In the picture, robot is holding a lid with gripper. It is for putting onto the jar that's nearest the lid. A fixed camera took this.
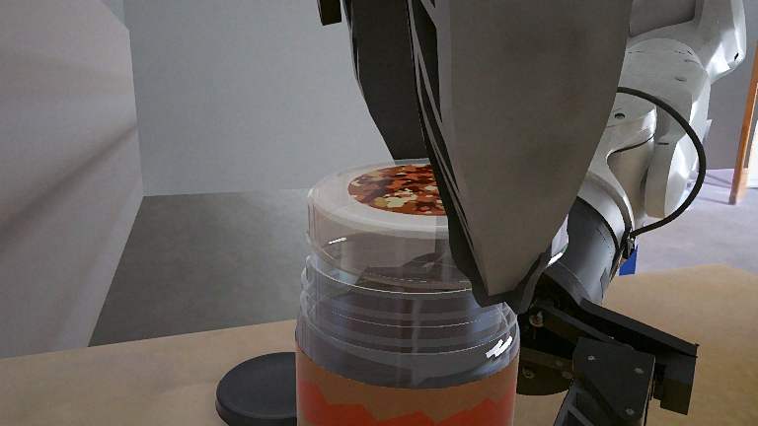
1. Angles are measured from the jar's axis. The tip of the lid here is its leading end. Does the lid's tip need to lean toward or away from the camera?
It needs to lean toward the camera.
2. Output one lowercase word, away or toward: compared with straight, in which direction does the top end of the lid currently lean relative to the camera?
toward
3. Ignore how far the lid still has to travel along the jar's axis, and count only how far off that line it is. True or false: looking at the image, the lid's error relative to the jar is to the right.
True
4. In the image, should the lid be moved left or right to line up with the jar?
Left
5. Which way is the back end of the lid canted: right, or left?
It's canted left.
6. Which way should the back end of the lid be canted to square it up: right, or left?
It should be canted right.
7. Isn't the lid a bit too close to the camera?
Yes
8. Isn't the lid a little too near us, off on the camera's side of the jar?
Yes
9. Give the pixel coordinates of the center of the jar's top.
(409,256)
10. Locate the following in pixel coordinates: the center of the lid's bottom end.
(433,230)
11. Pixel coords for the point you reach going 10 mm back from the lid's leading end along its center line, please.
(434,193)
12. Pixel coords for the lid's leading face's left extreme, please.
(309,228)
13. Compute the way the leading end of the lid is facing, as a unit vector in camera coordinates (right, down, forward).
[0.02, 0.94, 0.33]
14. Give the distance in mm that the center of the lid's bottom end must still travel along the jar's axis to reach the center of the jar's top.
10.2 mm
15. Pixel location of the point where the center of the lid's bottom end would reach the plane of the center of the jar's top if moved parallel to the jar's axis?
(432,267)
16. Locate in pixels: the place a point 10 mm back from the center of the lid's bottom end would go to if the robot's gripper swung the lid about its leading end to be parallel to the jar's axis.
(435,192)
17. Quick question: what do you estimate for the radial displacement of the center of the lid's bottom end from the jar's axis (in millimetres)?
10.9 mm
